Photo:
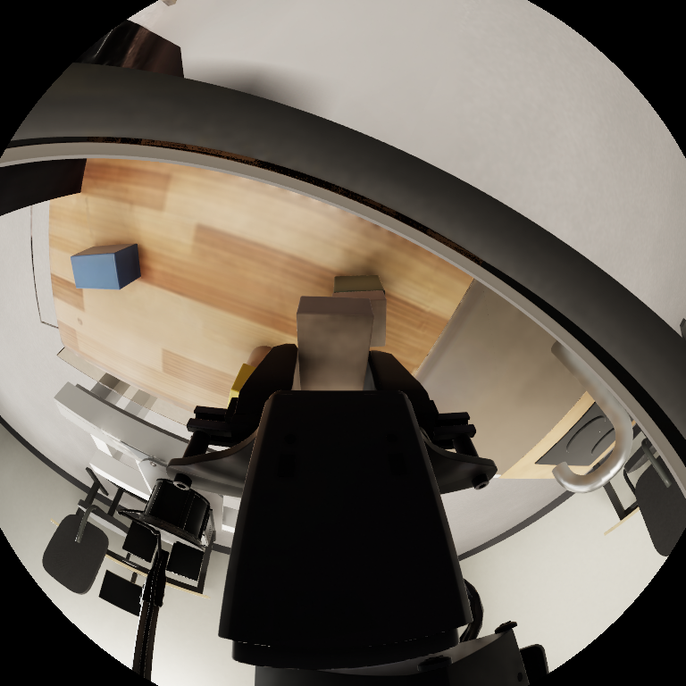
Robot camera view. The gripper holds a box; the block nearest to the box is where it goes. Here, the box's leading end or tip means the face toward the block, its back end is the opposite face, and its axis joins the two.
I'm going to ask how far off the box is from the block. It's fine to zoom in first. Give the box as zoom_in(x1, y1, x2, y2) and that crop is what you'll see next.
zoom_in(200, 240, 410, 450)
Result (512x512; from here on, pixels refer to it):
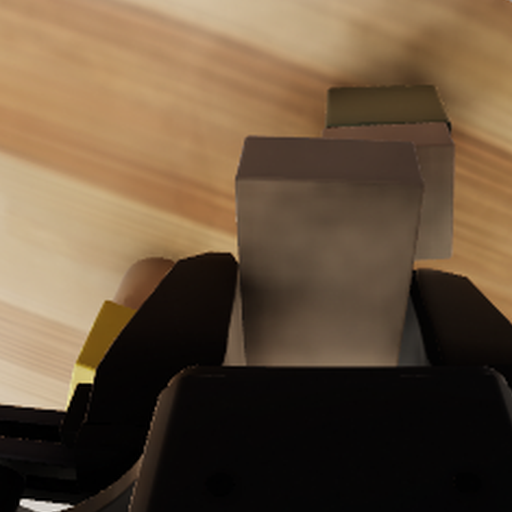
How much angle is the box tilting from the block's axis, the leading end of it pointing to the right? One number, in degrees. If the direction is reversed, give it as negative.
-0.5
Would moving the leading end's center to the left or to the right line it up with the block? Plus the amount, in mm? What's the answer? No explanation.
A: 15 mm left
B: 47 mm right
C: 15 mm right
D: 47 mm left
C
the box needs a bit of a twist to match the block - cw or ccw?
ccw
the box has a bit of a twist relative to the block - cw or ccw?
cw
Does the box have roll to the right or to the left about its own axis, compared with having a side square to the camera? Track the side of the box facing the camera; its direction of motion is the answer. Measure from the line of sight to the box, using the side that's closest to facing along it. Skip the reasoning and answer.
right
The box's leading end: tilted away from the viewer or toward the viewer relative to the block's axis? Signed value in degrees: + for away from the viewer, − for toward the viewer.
-4.5
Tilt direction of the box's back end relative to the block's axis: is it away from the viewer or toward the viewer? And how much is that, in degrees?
away, 4.5°
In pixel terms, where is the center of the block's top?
(390, 208)
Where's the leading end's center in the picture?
(323, 276)
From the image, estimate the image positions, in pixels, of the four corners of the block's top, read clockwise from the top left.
(319, 150), (457, 143), (453, 260), (328, 267)
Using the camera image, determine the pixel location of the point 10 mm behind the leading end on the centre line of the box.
(323, 311)
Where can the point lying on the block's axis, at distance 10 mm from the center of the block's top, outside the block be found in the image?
(393, 230)
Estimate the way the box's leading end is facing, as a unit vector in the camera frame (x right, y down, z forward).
[-0.03, -0.59, 0.80]
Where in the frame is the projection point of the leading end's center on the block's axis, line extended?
(398, 270)
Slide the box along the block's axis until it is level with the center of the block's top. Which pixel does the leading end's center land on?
(325, 213)
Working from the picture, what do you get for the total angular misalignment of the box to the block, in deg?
4.5°
